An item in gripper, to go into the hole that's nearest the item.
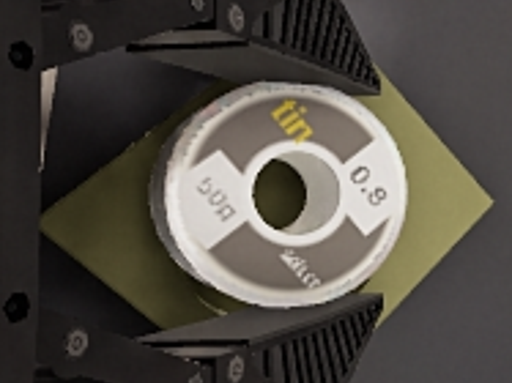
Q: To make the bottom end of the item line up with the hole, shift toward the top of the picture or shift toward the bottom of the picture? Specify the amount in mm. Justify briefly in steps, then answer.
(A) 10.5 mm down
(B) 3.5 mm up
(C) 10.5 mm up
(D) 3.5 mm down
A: Leading end at (267, 194), hole at (287, 229)
Gap along the axis ≈ 3.9 mm
Pushed straight in, it lands at (265, 194)
Its miss has a component of 36.3 px toward the top of the picture
Scale that way ≈ 3.47 px/mm
Offset = 36.3 / 3.47 = 10.5 mm
=> A
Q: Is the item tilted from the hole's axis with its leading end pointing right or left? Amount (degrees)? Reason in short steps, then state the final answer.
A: Leading end at (267, 194)
30 mm back along its center line: (297, 195)
If it were straight, that would be at (292, 197)
The difference has a component of 5.3 px right
At about 4.27 px/mm, that's 5.3 / 4.27 = 1.2 mm
Its rear end leans asin(1.2 / 30) = 2° that way, so its leading end points left
=> 2° left
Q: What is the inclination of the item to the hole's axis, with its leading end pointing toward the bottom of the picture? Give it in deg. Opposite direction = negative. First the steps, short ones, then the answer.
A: Leading end at (267, 194)
30 mm back along its center line: (297, 195)
If it were straight, that would be at (292, 197)
The difference has a component of 2.3 px toward the top of the picture
At about 4.02 px/mm, that's 2.3 / 4.02 = 0.6 mm
Its rear end leans asin(0.6 / 30) = 1° that way, so its leading end points toward the bottom of the picture
=> 1
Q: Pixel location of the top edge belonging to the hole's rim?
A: (287, 129)
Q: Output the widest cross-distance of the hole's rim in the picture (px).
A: 214
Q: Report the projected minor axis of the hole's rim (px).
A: 197
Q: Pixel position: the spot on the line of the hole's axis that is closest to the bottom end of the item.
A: (290, 230)
